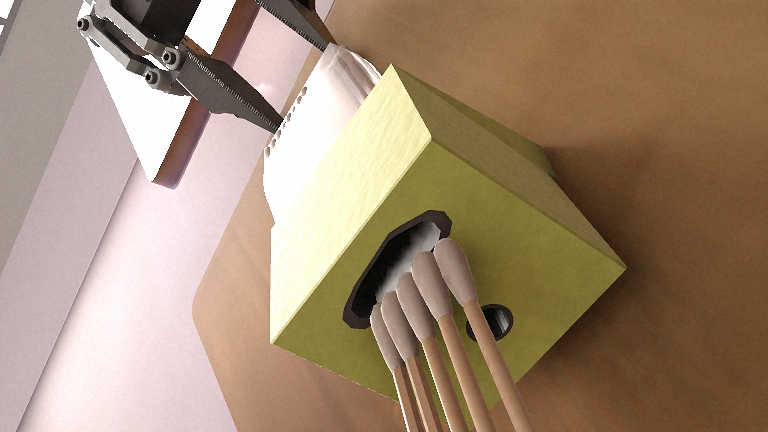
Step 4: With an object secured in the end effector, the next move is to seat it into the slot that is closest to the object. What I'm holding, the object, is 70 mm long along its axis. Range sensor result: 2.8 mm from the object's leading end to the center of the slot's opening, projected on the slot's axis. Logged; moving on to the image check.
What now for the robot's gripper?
Swing the object's back end 11.9 degrees toward the camera, pivoting on its leading end. Move the object 2.4 mm left. Then push it straight in.

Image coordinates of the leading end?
(407, 272)

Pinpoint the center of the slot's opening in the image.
(390, 269)

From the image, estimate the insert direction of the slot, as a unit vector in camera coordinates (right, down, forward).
[-0.14, -0.47, 0.87]

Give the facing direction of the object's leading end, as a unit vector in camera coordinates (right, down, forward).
[-0.21, -0.62, 0.75]

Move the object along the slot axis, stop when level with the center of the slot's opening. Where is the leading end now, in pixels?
(404, 263)

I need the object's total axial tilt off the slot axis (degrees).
12.0 degrees
